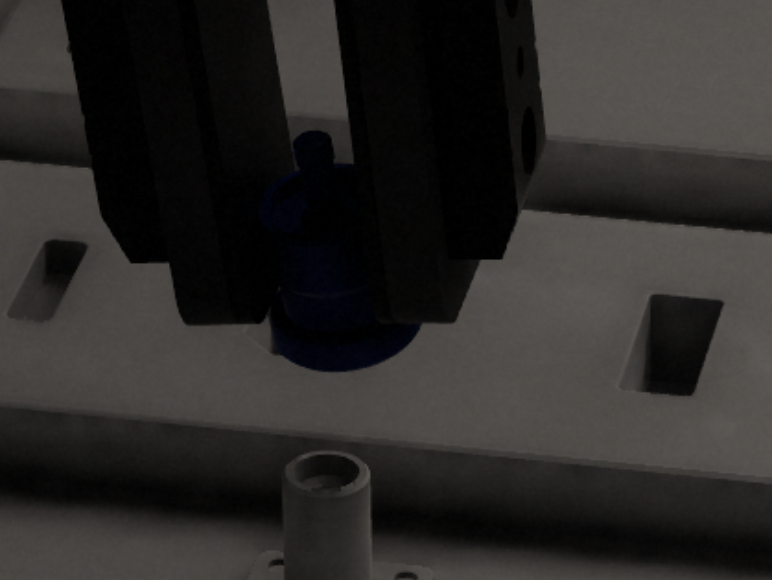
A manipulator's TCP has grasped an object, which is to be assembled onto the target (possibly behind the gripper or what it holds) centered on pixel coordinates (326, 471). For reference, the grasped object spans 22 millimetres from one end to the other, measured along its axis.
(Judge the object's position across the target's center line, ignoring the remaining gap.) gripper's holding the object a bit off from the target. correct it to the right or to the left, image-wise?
to the left

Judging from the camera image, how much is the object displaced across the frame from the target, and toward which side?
2 mm toward the right

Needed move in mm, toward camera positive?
3 mm

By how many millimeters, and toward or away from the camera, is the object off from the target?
3 mm away from the camera.

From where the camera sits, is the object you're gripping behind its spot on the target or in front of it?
Behind

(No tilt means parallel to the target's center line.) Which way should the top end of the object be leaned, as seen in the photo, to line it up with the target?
Right

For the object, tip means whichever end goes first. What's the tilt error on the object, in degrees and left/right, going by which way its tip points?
8° right

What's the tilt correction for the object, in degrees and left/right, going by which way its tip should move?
8° left

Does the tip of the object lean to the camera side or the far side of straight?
It leans to the far side, by 6°.

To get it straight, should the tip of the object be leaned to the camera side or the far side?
Lean it 6° to the camera side.
